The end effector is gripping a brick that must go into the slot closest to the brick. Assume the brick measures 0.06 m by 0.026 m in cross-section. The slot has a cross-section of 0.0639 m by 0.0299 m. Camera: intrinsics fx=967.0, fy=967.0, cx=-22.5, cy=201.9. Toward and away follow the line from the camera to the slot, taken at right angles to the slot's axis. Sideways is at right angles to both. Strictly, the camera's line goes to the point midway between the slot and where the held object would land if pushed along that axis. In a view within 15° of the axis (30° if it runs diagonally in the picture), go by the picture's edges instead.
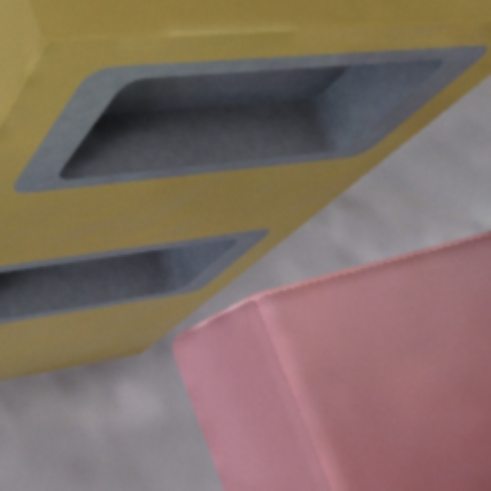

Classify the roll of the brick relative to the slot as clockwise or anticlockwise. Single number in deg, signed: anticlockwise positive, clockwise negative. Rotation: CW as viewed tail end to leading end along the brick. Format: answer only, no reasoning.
1
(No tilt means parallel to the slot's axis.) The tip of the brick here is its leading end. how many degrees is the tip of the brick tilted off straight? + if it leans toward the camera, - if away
+7°
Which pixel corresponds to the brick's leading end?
(357, 275)
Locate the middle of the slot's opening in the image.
(251, 120)
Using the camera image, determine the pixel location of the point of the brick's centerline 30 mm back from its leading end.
(439, 463)
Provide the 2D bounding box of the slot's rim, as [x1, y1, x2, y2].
[53, 58, 450, 181]
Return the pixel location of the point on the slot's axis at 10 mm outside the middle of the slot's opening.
(274, 170)
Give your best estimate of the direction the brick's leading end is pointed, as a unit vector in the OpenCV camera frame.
[-0.30, -0.91, 0.28]
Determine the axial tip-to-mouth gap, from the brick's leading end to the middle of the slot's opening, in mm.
30.7 mm
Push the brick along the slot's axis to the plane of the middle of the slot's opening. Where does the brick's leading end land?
(280, 112)
